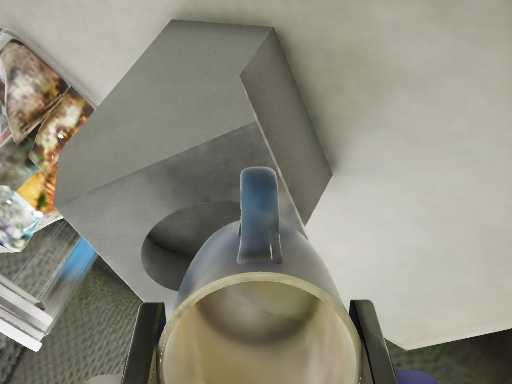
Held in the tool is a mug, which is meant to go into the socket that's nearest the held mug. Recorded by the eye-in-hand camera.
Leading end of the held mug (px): (257, 278)
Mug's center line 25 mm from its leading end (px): (257, 305)
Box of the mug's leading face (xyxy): [192, 217, 320, 335]
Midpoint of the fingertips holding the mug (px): (257, 311)
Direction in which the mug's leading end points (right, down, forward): [-0.01, -0.25, 0.97]
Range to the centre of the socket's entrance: 22.9 cm
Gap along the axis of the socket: 0.0193 m
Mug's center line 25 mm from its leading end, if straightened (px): (270, 329)
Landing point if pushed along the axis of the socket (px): (247, 244)
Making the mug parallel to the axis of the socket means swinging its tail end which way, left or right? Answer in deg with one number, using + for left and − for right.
-6.7
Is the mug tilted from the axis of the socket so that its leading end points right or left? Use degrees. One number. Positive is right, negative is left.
6.7
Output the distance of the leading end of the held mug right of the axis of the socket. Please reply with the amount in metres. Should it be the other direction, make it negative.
0.0169
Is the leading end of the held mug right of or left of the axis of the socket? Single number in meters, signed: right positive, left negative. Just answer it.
0.0169
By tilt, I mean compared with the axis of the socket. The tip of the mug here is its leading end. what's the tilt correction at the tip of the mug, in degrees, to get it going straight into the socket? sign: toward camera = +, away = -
+29.7°
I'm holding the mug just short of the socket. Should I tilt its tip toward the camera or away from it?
Toward the camera.
